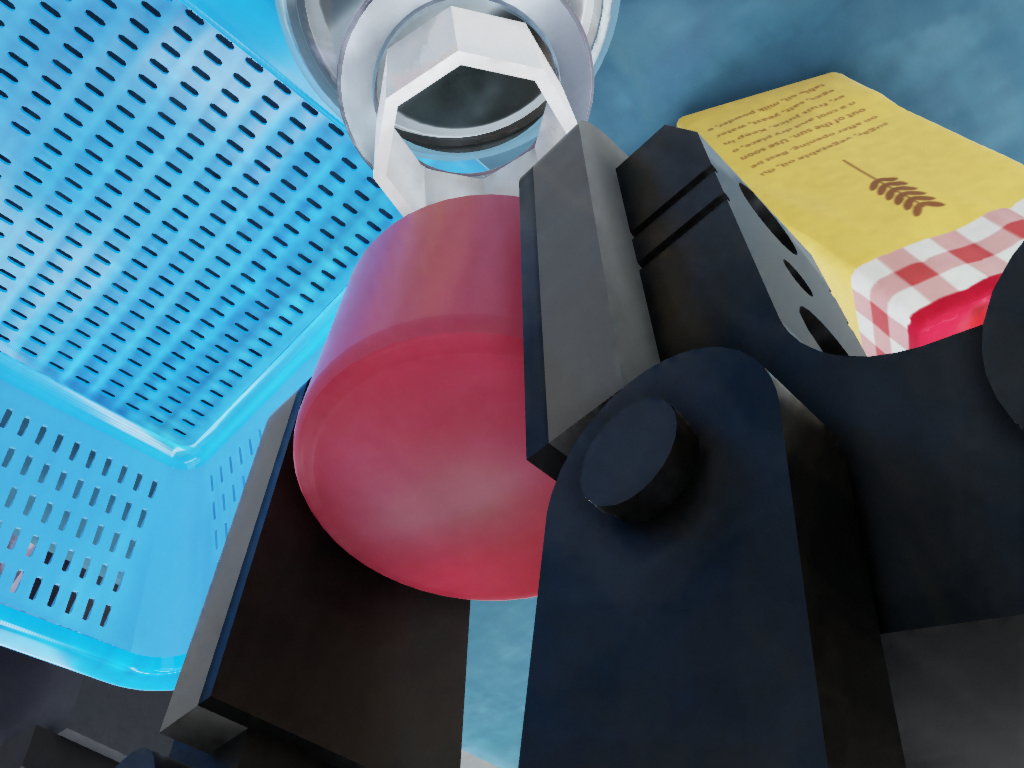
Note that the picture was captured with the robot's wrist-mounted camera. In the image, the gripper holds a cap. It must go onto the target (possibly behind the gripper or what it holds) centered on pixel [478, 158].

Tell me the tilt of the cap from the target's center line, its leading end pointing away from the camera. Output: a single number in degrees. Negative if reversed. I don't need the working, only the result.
2

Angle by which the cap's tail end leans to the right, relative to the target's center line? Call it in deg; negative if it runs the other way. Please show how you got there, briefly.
Leading end at (495, 336)
20 mm back along its center line: (478, 481)
If it were straight, that would be at (517, 482)
The difference has a component of 38.1 px to the left
At about 12.8 px/mm, that's 38.1 / 12.8 = 3.0 mm
Its tail end leans asin(3.0 / 20) = 9° that way, so its leading end points to the right
Answer: -9

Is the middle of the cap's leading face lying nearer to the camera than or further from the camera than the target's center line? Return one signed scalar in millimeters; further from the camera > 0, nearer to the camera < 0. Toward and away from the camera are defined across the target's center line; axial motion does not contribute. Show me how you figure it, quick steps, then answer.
Leading end at (495, 336), target at (478, 158)
Gap along the axis ≈ 25.6 mm
Pushed straight on, it lands at (477, 213)
Its miss has a component of 54.5 px further from the camera
Scale that way ≈ 7.95 px/mm
Offset = 54.5 / 7.95 = 6.9 mm
Answer: 6.9

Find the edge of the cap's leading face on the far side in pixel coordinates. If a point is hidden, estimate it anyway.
(514, 451)

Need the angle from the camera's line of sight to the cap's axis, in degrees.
35°

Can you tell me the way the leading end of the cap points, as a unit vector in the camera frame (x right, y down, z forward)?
[0.05, -0.61, 0.79]

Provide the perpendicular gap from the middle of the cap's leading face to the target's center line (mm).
7.0 mm
